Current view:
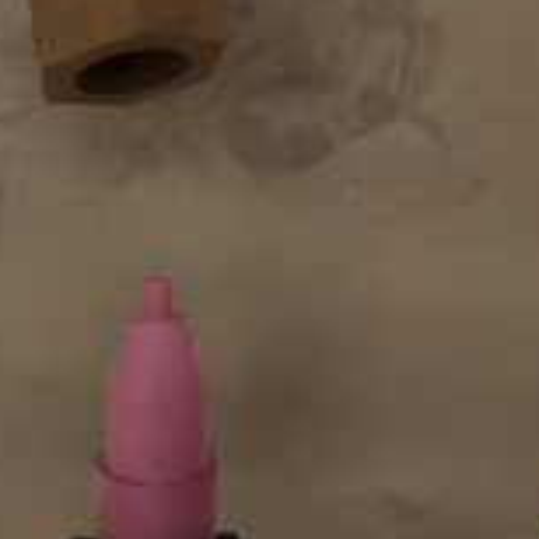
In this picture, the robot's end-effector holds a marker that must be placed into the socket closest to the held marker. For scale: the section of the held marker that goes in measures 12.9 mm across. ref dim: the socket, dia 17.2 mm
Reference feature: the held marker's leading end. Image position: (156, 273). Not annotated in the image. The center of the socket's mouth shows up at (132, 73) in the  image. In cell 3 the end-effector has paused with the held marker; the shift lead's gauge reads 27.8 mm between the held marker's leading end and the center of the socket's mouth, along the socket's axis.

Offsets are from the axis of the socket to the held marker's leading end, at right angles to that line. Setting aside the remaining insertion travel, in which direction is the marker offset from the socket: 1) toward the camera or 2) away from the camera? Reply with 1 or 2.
2
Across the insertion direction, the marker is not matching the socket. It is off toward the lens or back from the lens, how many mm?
Back from the lens, 12.3 mm.
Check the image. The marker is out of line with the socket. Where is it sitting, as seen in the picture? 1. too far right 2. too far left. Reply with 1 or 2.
2
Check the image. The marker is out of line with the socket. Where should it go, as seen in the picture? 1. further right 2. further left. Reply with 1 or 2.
1
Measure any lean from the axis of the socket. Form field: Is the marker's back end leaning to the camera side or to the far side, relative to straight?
The back end leans 15.2° to the far side.
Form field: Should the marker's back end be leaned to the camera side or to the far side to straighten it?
The back end should be leaned 15.2° to the camera side.
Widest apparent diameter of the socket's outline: 119 px
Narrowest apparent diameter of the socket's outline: 41 px
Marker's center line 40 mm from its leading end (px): (156, 510)
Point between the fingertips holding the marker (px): (155, 527)
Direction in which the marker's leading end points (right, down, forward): [0.00, -0.99, -0.12]
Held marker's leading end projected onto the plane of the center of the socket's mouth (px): (125, 102)
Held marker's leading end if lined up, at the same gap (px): (168, 262)
